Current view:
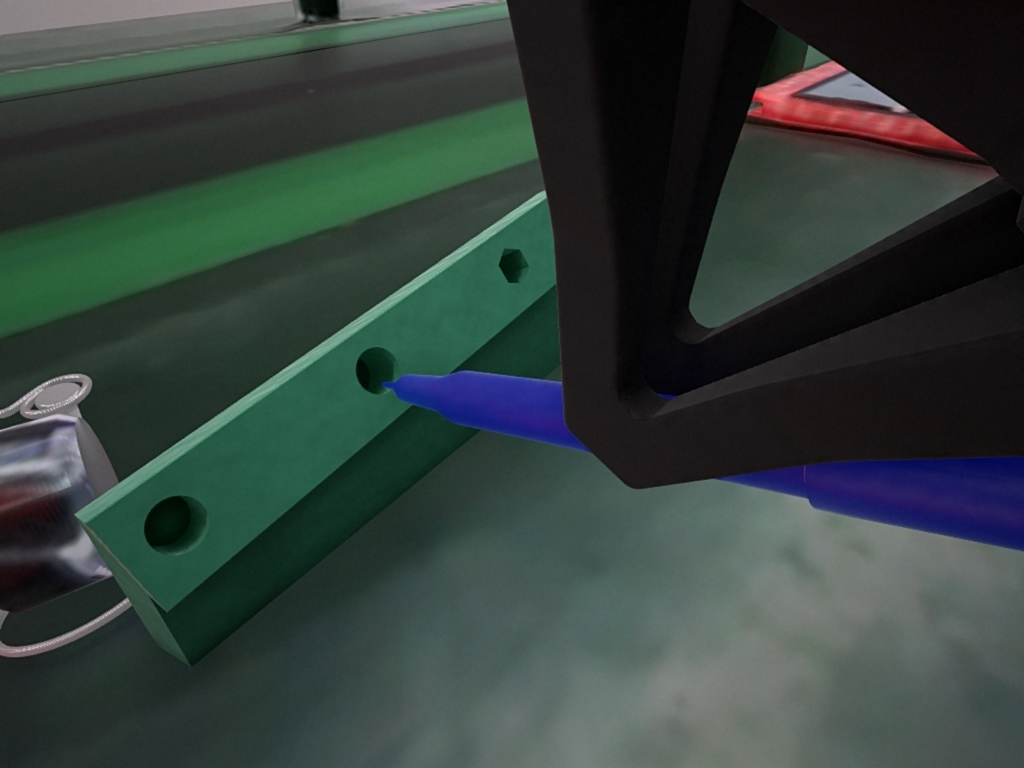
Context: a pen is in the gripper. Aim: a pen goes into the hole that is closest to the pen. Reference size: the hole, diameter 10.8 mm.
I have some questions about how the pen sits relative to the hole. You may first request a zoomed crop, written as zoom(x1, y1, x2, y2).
zoom(330, 280, 490, 440)
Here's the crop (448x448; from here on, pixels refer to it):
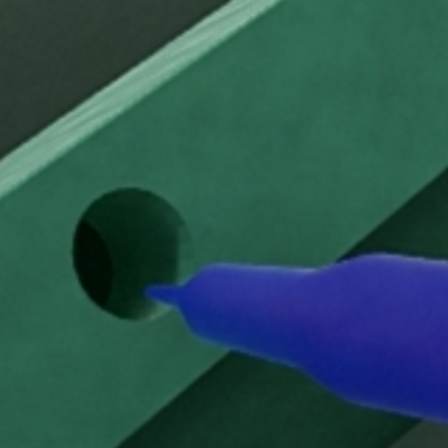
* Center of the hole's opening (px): (134, 254)
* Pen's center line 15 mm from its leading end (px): (265, 311)
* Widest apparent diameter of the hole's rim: 135 px
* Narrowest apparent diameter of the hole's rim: 121 px
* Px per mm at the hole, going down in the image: 12.4
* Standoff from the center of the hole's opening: 3.6 mm
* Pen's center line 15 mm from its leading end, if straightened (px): (245, 274)
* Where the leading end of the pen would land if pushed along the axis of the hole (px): (128, 296)
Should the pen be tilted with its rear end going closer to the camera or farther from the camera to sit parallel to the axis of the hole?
Closer
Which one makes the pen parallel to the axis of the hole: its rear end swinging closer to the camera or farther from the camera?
Closer
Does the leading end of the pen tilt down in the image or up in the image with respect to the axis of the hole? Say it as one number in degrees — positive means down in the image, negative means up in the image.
-11
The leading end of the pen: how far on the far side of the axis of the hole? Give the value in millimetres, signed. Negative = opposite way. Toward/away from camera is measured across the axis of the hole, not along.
-1.3
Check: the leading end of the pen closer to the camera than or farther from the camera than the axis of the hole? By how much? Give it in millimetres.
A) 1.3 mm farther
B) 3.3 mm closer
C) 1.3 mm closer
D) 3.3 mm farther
C
